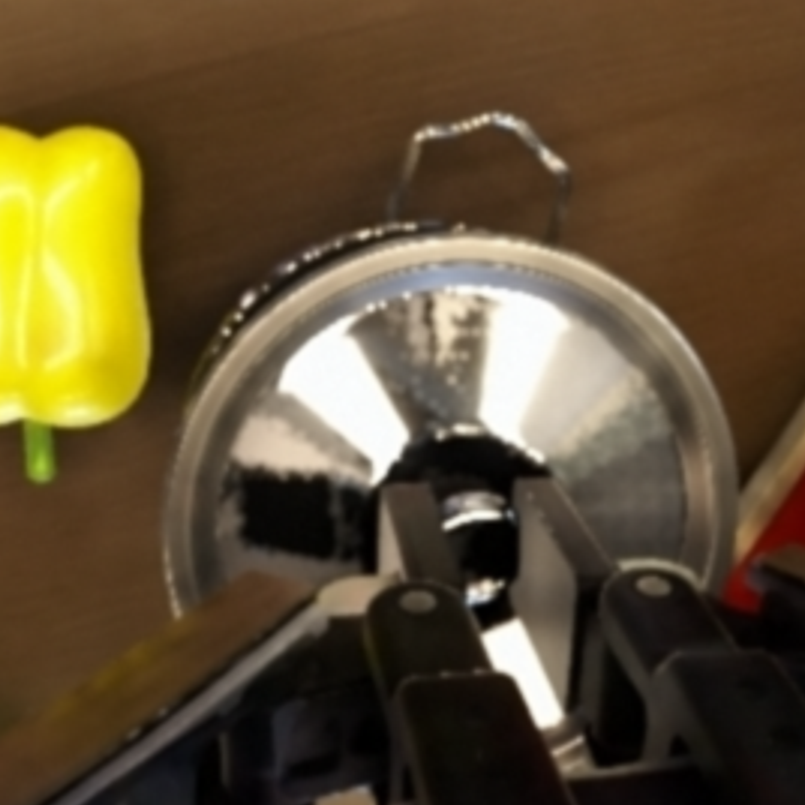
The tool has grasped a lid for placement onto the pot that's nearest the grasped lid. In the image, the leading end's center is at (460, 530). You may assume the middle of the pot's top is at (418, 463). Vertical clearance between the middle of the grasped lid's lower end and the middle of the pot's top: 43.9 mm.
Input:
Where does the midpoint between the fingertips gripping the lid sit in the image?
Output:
(467, 536)

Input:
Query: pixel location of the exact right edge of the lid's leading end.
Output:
(697, 514)

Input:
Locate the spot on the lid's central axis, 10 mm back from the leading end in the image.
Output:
(471, 546)

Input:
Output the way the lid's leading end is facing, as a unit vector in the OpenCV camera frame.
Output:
[-0.02, -0.07, 1.00]

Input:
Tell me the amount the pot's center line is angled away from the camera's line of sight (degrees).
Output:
27

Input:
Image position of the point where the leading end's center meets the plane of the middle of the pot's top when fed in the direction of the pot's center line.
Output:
(396, 438)

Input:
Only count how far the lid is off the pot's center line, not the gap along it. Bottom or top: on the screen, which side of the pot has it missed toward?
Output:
top

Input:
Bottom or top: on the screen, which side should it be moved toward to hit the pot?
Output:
bottom

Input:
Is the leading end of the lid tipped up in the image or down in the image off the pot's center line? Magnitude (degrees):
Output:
11 degrees down

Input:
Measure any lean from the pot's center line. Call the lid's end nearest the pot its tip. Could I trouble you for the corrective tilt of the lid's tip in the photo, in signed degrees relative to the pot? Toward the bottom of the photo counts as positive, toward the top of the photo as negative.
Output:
-11°

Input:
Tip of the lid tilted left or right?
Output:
Right

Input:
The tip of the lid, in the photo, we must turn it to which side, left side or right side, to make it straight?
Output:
left

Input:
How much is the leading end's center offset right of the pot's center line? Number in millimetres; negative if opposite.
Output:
-4.8

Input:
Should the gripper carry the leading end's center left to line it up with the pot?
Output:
no

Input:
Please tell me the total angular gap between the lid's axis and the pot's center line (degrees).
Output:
13
